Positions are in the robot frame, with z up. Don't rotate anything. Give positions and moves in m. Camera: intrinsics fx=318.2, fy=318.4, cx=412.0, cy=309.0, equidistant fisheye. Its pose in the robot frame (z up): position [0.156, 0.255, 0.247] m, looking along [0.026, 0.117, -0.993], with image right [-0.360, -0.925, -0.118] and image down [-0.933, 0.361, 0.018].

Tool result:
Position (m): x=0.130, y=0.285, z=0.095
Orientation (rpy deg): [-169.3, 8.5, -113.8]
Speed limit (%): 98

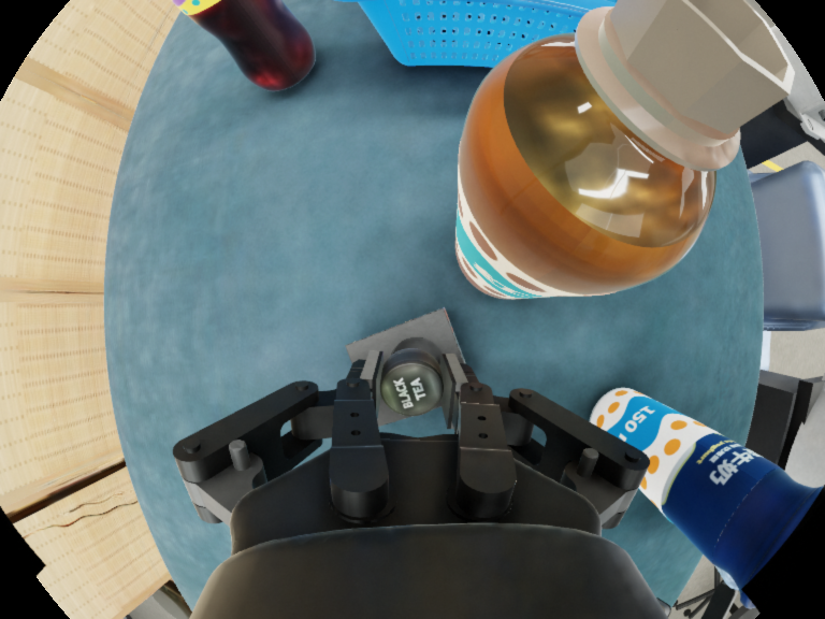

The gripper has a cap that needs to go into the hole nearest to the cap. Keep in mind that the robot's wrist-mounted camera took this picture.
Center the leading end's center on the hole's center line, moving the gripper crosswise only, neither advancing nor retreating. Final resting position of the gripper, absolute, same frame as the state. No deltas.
x=0.131, y=0.284, z=0.095

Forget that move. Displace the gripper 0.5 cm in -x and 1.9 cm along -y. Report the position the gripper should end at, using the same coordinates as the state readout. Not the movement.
x=0.125, y=0.266, z=0.095
